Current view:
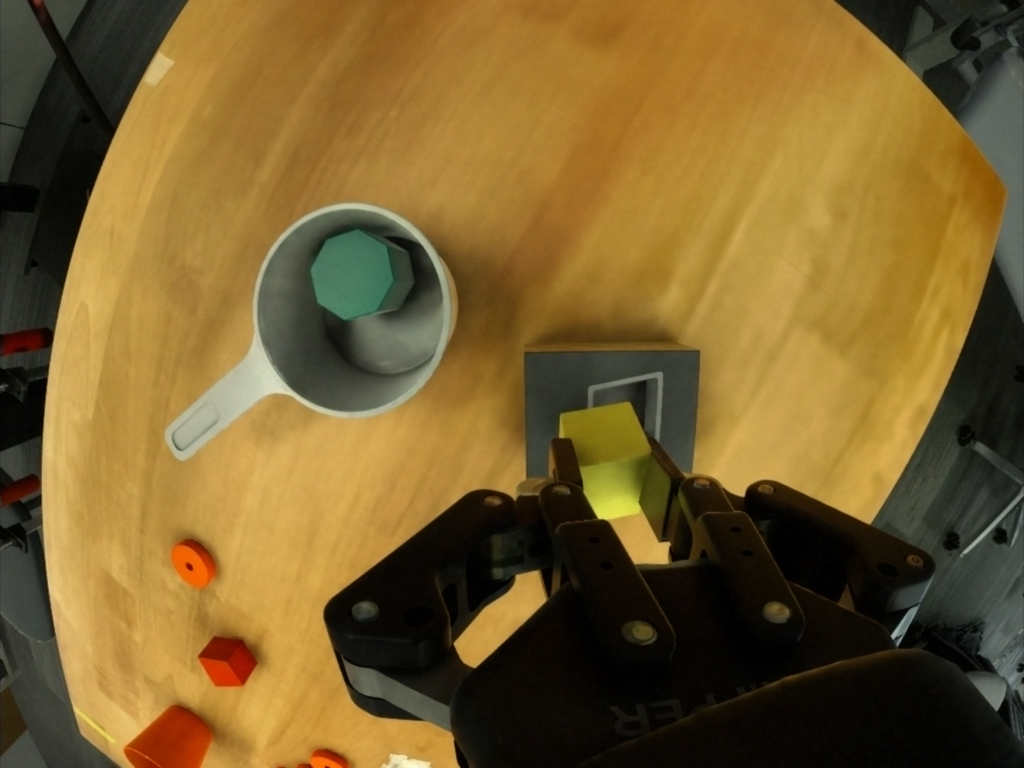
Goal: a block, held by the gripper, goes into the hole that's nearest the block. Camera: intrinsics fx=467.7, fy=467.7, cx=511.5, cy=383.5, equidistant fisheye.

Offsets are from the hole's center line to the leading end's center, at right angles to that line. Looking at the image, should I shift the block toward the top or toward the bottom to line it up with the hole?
Shift it toward the top of the image.
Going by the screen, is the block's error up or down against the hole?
The error is down on the screen.
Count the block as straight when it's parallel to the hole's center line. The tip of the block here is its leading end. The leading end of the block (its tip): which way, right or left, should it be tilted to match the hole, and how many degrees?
Right, 2°
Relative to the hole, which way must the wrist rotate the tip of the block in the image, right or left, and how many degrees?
Right, 2 degrees
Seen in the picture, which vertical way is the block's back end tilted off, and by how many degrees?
Down, 20°
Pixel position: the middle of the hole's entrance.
(624, 416)
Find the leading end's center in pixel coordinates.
(592, 435)
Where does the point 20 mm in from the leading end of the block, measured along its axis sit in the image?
(600, 467)
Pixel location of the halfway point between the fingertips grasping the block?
(601, 461)
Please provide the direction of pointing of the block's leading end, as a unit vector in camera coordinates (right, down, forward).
[0.00, -0.51, 0.86]
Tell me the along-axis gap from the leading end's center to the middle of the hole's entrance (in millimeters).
20.0
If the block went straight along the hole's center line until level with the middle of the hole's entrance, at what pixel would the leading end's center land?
(586, 422)
